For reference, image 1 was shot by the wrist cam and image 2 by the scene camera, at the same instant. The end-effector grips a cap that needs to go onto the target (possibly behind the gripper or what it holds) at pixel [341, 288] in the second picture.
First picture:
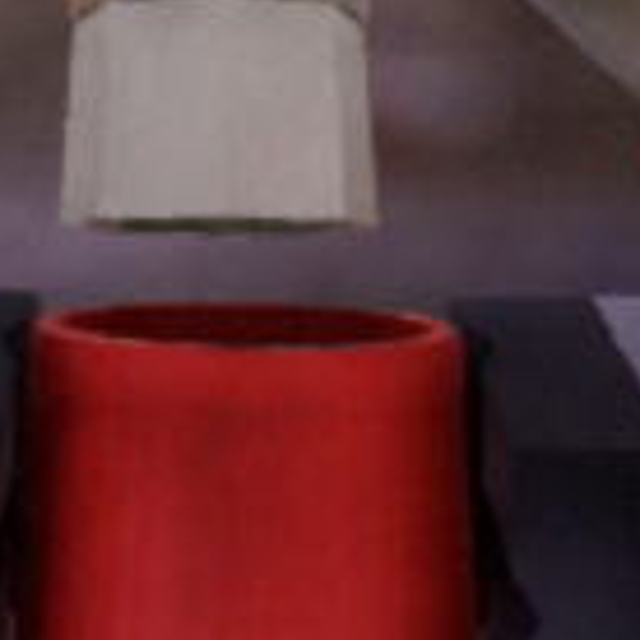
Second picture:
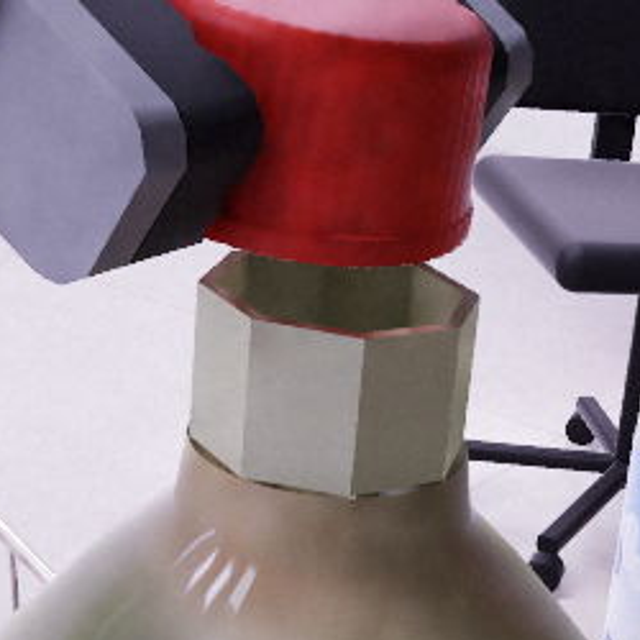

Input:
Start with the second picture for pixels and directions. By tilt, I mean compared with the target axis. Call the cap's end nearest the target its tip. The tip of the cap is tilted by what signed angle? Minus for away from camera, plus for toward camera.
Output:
-3°
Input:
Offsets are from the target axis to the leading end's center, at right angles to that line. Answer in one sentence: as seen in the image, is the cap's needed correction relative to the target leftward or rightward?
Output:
Its needed correction is rightward.
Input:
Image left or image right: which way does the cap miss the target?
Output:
Image left
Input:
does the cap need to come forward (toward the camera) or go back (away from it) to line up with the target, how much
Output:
forward, 5.3 mm
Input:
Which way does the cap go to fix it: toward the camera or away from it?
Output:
Toward the camera, 5.3 mm.
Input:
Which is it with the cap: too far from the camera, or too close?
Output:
Too far from the camera, 5.3 mm.
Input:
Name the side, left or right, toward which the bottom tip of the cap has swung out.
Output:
left
